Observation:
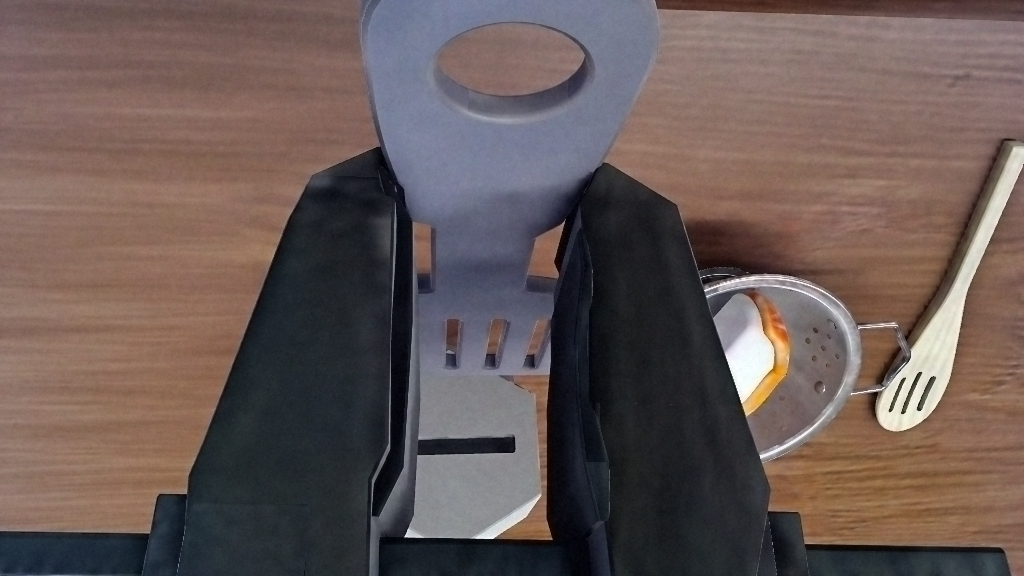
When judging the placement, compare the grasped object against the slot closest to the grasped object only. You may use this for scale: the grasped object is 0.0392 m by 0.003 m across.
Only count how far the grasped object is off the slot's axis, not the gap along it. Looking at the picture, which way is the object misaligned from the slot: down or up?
Down
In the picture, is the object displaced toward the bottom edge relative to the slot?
Yes
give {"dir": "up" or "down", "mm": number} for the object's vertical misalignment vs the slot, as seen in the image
{"dir": "down", "mm": 14.3}
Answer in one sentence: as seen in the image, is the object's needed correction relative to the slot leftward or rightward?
Its needed correction is leftward.
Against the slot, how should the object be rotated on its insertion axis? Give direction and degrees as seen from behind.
Anticlockwise 2°
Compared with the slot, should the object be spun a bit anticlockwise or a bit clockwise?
anticlockwise
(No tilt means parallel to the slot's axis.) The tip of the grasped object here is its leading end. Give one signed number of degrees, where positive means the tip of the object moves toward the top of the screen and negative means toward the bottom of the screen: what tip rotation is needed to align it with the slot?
-2
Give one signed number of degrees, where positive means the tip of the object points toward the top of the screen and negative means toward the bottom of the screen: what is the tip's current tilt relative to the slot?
2
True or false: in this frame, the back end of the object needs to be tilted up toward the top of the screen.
True
